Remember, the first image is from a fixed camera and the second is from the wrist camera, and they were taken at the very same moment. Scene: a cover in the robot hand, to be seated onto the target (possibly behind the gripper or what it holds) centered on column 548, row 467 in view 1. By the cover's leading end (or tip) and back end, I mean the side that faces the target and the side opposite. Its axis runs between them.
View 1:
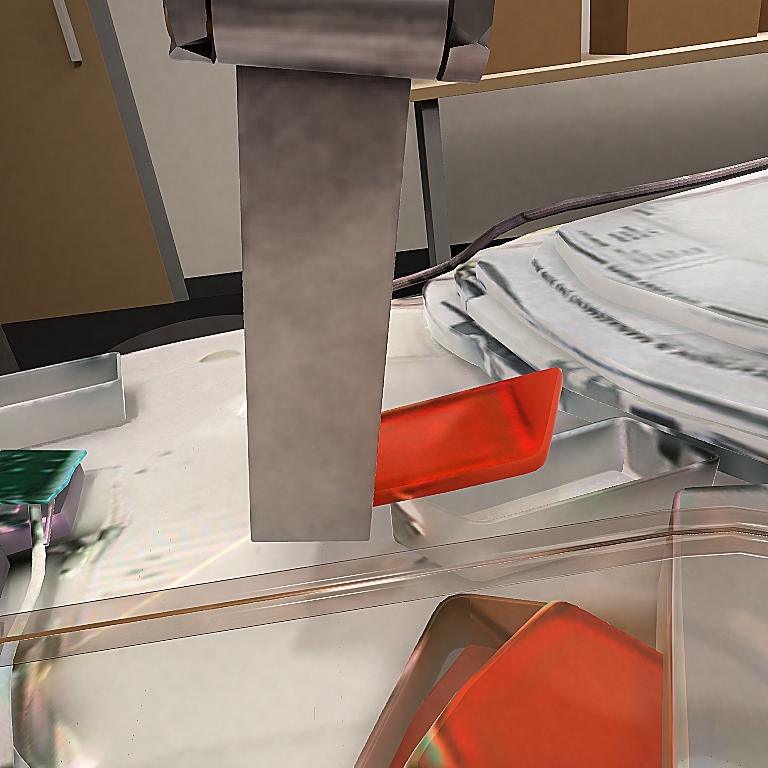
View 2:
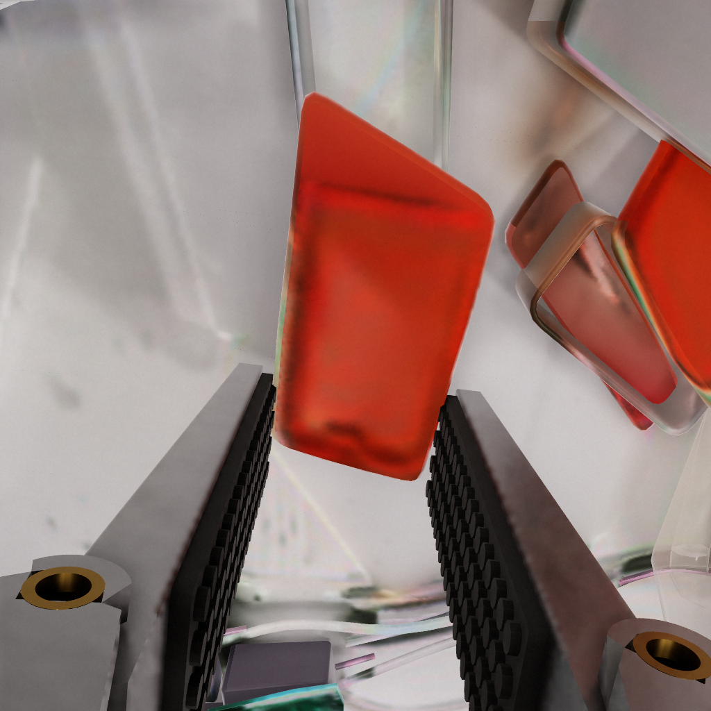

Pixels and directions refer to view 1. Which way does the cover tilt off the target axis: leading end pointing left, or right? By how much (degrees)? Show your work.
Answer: Leading end at (428, 453)
10 mm back along its center line: (418, 414)
If it were straight, that would be at (424, 412)
The difference has a component of 5.4 px left
At about 4.82 px/mm, that's 5.4 / 4.82 = 1.1 mm
Its back end leans asin(1.1 / 10) = 6° that way, so its leading end points right
So: 6° right
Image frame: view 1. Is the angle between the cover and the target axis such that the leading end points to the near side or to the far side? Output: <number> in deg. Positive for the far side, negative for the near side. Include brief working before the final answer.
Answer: Leading end at (428, 453)
10 mm back along its center line: (418, 414)
If it were straight, that would be at (424, 412)
The difference has a component of 1.0 px to the near side
At about 2.48 px/mm, that's 1.0 / 2.48 = 0.4 mm
Its back end leans asin(0.4 / 10) = 2° that way, so its leading end points to the far side
So: 2
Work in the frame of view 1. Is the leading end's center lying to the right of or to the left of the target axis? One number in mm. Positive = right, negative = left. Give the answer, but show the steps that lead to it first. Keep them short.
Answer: Leading end at (428, 453), target at (548, 467)
Gap along the axis ≈ 12.1 mm
Pushed straight on, it lands at (433, 498)
Its miss has a component of 116.3 px left
Scale that way ≈ 4.48 px/mm
Offset = 116.3 / 4.48 = 26.0 mm
So: -26.0
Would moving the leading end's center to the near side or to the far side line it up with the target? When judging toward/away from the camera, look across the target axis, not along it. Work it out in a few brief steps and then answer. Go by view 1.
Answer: Leading end at (428, 453), target at (548, 467)
Gap along the axis ≈ 12.1 mm
Pushed straight on, it lands at (433, 498)
Its miss has a component of 26.8 px to the near side
Scale that way ≈ 2.67 px/mm
Offset = 26.8 / 2.67 = 10.0 mm
So: Far side
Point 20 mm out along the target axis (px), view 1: (547, 390)
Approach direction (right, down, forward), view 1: [0.13, 0.88, 0.46]
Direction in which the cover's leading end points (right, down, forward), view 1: [0.24, 0.85, 0.47]
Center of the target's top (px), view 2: (370, 122)
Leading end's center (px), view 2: (375, 306)
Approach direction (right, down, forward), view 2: [0.03, -0.44, 0.90]
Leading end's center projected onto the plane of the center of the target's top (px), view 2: (375, 280)
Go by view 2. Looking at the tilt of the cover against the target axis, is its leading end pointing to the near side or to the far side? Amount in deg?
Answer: 7° to the near side
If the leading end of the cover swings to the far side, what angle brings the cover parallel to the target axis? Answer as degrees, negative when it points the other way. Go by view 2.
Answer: 7
